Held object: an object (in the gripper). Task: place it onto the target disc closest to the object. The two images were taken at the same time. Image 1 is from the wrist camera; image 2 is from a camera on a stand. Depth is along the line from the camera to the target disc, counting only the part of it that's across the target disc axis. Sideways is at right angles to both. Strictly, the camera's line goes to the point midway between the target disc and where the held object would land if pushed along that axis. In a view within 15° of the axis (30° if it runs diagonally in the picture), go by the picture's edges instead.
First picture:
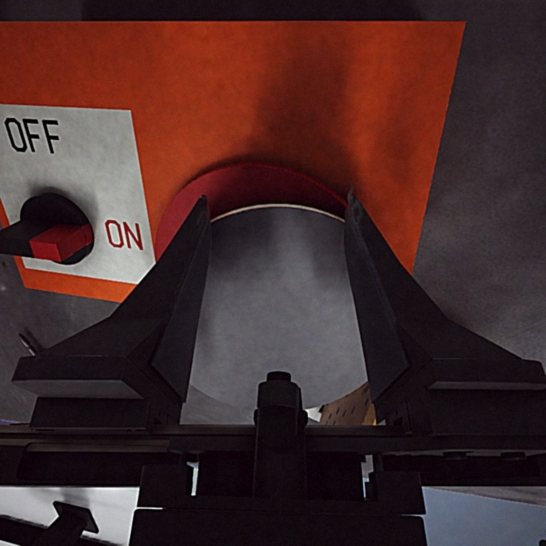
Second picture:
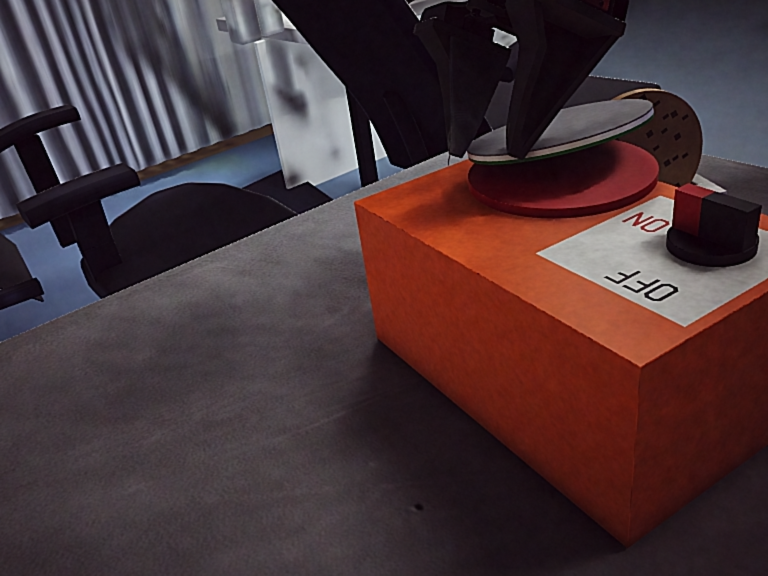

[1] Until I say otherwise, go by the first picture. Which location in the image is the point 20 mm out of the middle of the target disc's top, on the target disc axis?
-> [248, 302]

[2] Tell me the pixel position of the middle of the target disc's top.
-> [259, 279]

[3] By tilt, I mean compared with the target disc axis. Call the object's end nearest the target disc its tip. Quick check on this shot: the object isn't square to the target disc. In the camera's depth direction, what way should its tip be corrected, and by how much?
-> Toward the camera, 6°

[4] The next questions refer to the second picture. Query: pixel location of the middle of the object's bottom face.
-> [557, 135]

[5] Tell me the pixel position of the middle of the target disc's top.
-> [560, 168]

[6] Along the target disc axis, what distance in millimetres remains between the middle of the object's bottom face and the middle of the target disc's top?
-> 15.5 mm

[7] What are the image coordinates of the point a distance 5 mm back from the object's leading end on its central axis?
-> [556, 127]

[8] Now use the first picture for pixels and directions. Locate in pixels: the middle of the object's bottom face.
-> [277, 317]

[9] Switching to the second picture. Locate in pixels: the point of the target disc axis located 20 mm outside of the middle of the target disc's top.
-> [560, 137]

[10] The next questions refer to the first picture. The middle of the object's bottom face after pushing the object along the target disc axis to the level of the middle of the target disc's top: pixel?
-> [284, 299]

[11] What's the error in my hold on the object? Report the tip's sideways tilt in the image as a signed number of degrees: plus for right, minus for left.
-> -12°

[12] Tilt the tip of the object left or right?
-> Right

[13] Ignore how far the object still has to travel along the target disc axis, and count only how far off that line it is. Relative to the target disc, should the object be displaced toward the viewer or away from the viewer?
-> Toward the viewer

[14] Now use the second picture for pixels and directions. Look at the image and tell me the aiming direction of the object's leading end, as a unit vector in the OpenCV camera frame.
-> [0.27, 0.90, 0.33]

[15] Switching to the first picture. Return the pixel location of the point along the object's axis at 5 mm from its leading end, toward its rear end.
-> [277, 324]

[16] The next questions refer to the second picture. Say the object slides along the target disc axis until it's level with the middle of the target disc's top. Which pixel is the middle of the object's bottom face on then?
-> [557, 158]

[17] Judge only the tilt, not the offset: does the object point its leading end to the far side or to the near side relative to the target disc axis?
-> Near side

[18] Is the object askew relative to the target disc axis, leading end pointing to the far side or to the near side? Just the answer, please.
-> Near side
